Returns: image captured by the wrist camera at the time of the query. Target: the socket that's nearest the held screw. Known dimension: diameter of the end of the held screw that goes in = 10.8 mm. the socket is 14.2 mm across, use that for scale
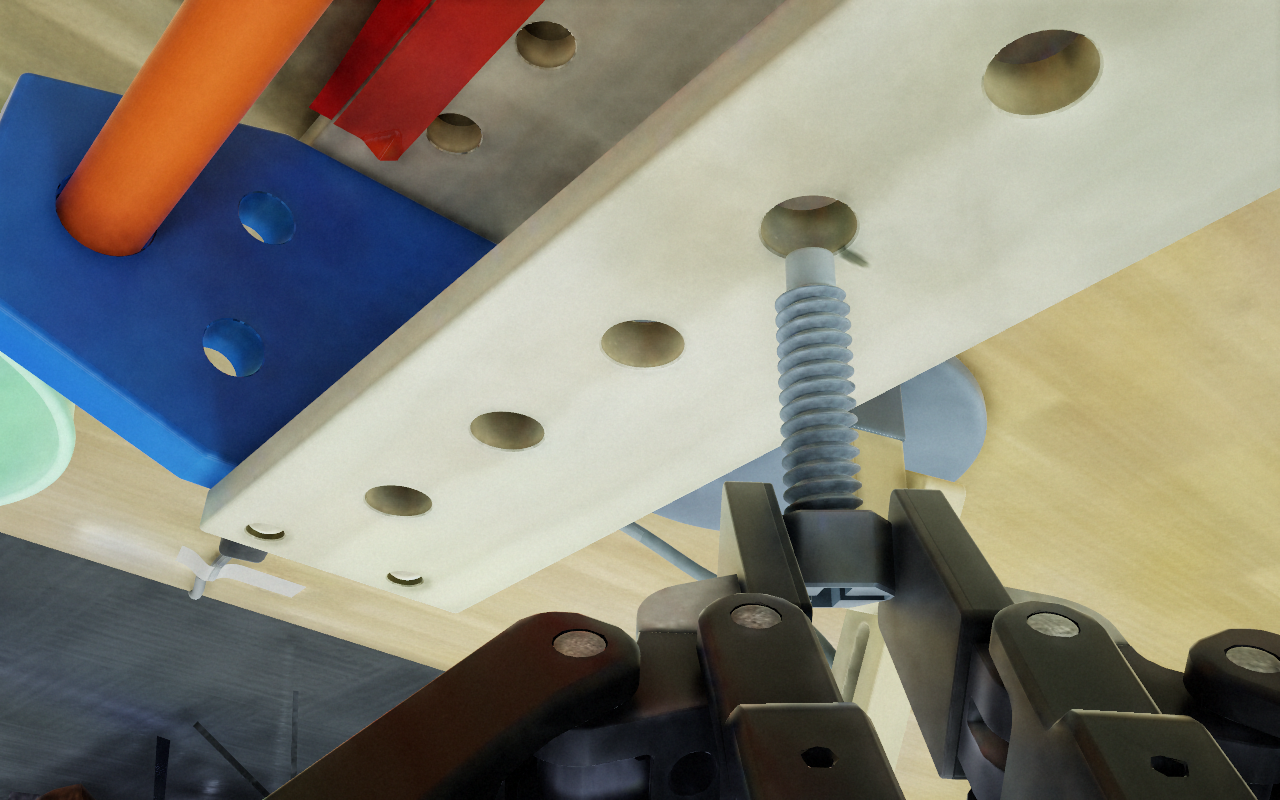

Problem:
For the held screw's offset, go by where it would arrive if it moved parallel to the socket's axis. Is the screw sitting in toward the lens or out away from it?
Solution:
out
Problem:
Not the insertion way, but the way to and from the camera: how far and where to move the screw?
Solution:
1.8 mm closer to the camera
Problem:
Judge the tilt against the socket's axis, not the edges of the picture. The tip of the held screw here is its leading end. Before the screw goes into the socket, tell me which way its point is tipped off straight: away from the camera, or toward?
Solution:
Toward
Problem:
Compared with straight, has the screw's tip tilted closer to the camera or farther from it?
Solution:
Closer to the camera.
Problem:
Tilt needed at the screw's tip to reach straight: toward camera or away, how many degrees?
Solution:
Away, 14°
